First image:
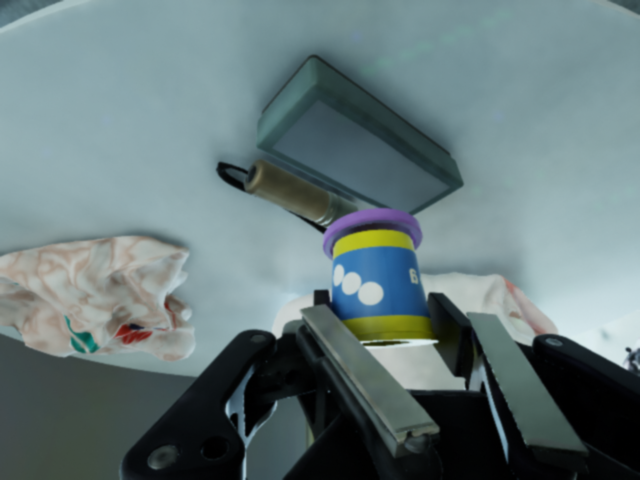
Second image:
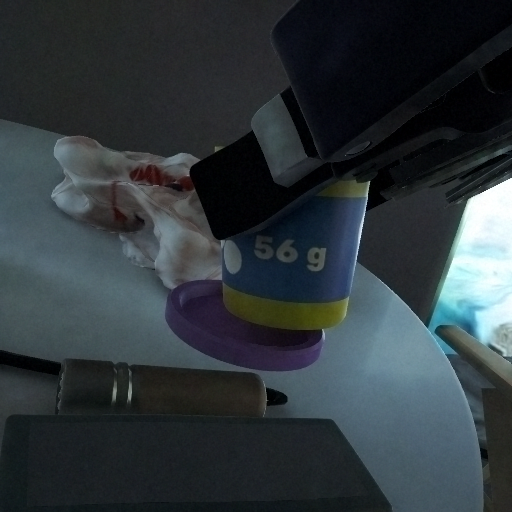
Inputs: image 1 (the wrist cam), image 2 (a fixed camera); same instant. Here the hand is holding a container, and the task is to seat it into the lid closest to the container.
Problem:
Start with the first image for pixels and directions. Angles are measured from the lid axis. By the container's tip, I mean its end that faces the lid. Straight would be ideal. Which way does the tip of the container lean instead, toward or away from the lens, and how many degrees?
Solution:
Toward the lens, 10°
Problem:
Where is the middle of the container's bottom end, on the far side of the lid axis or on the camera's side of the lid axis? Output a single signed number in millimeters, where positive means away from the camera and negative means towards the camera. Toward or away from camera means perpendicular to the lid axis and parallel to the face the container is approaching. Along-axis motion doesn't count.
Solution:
-10.8
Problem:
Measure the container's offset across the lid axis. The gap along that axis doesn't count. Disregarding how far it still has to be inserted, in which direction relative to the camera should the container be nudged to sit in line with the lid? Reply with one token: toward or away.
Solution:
away
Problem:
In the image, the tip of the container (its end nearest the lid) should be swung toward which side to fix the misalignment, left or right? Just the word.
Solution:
left
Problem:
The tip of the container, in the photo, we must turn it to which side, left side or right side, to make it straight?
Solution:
left
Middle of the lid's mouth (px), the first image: (372, 246)
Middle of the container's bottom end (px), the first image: (372, 244)
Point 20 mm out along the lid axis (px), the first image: (376, 281)
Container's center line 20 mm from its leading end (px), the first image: (375, 284)
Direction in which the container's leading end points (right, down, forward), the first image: [-0.03, -0.93, 0.36]
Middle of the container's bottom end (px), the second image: (283, 310)
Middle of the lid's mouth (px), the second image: (248, 311)
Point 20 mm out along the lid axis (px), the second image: (264, 252)
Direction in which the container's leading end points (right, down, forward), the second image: [-0.10, 0.98, 0.20]
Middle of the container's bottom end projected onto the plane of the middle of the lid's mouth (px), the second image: (279, 324)
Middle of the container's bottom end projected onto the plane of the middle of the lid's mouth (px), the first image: (370, 235)
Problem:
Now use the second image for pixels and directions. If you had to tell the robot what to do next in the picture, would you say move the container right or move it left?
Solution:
I'd say move it left.
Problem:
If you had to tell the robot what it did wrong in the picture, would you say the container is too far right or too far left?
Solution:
I'd say it's too far right.
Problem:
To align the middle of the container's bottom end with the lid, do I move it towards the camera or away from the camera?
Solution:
Away
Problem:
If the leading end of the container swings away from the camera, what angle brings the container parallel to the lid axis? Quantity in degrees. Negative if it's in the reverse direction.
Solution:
4
